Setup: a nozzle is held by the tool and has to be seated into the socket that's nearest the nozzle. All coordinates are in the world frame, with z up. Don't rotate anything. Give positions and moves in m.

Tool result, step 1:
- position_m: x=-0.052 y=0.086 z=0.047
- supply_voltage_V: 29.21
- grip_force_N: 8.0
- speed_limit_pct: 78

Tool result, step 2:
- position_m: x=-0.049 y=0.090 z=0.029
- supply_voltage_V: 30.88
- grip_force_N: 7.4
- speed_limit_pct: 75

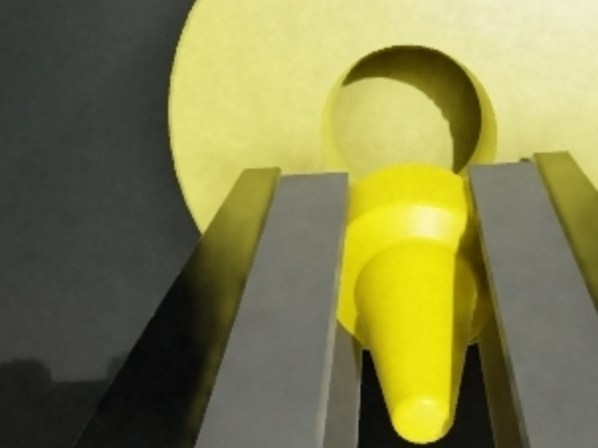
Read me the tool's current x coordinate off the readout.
-0.049 m
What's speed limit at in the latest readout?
75%
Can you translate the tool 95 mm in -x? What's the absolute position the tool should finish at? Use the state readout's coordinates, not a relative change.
x=-0.144 y=0.090 z=0.029
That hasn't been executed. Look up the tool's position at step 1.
x=-0.052 y=0.086 z=0.047
